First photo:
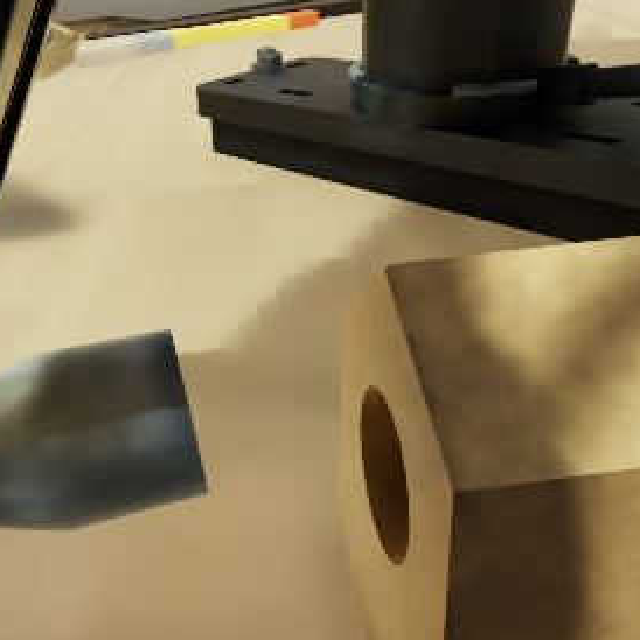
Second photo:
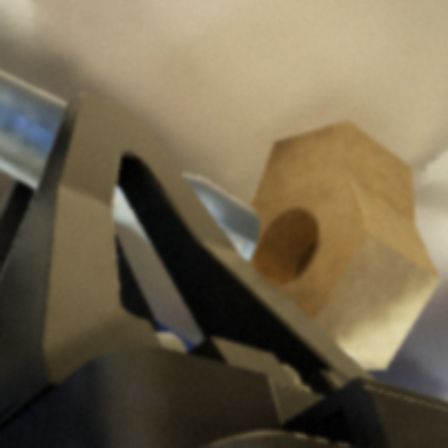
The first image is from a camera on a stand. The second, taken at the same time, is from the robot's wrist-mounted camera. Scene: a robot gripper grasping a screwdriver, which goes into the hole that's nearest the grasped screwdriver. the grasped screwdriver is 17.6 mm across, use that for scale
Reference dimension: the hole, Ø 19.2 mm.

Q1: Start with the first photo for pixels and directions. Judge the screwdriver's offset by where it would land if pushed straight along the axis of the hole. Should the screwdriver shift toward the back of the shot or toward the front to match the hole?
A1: Toward the back
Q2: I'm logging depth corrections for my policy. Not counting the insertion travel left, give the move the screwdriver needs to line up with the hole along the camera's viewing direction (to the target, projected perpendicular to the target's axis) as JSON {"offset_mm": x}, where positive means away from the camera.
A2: {"offset_mm": 5.4}
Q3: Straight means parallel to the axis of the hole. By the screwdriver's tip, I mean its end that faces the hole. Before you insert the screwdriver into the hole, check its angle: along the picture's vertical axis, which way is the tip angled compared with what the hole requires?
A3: Up
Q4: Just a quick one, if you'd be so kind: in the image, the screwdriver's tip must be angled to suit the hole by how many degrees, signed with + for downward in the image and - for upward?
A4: +6°
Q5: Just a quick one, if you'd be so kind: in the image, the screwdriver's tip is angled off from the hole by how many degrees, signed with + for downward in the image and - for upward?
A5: -6°
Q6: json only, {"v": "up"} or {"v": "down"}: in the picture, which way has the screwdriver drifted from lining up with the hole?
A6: {"v": "up"}
